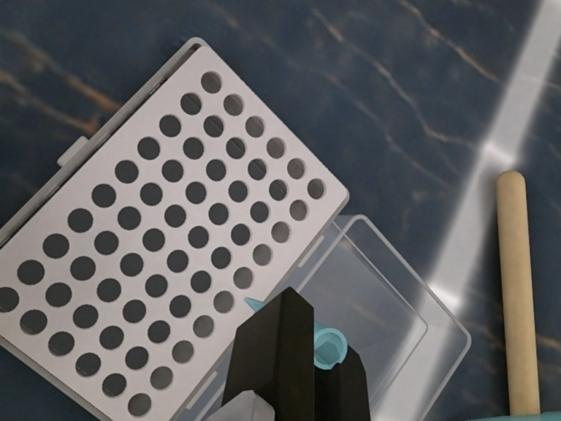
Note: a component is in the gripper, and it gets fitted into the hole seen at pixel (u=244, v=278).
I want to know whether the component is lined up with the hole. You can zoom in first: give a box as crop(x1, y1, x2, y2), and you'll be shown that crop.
crop(200, 250, 300, 350)
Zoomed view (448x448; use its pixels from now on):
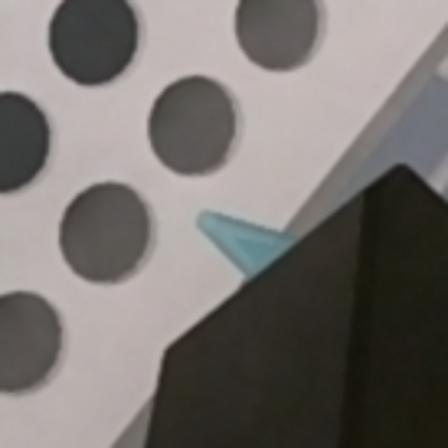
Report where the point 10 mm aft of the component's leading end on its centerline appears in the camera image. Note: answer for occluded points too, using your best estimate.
[243, 242]
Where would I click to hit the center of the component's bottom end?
[205, 220]
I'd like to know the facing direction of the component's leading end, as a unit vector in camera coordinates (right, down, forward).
[-0.32, -0.02, 0.95]
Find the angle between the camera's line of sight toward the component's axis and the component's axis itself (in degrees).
18
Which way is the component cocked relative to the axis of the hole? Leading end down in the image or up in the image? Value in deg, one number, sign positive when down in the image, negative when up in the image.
-4
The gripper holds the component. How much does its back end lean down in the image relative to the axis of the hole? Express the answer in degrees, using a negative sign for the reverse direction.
+4
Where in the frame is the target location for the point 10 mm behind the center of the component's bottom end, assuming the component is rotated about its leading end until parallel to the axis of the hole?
[253, 235]
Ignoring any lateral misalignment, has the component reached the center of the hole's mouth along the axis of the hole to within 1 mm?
no
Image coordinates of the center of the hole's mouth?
[196, 126]
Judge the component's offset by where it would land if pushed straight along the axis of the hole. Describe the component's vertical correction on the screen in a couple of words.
Move it up
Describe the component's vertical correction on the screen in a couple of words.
Move it up
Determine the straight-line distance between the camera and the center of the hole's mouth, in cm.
20.7 cm
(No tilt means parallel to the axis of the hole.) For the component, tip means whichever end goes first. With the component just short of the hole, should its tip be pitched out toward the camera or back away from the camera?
Out toward the camera
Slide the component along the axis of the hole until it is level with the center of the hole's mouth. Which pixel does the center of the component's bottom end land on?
[184, 214]
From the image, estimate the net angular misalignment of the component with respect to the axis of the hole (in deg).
5
